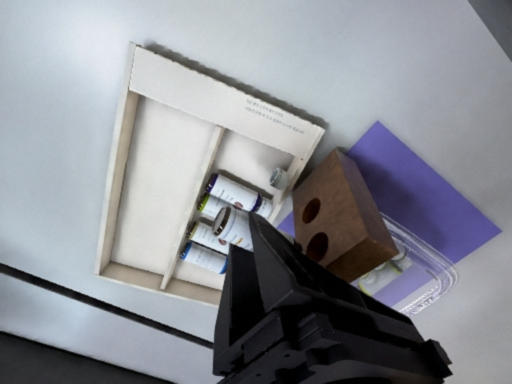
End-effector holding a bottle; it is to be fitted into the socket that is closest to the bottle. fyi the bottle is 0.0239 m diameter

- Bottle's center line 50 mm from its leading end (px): (242, 229)
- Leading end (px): (295, 253)
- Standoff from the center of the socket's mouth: 14.2 mm
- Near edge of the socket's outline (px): (326, 251)
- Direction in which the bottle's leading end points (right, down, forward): [0.83, 0.43, 0.34]
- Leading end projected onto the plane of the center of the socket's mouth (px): (309, 259)
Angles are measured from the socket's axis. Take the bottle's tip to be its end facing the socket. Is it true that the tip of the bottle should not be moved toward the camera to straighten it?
No
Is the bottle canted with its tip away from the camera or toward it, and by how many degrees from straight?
Tip away from the camera, 5°
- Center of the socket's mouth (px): (316, 247)
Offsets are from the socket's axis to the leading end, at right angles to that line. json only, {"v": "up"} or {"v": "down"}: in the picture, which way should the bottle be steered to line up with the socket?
{"v": "up"}
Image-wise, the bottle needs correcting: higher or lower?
Higher
